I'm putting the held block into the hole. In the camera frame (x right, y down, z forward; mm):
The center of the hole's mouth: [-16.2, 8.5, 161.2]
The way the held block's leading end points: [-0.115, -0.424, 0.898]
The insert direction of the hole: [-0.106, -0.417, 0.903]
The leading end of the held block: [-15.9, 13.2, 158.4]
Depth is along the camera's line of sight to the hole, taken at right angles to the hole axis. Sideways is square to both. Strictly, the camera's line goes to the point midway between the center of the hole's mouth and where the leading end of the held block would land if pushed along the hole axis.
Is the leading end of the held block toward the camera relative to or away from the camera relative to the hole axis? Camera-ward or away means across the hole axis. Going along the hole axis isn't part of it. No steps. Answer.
away

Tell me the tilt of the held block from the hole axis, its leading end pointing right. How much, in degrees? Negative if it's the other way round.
-1

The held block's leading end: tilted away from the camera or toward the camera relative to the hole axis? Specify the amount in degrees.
0 deg
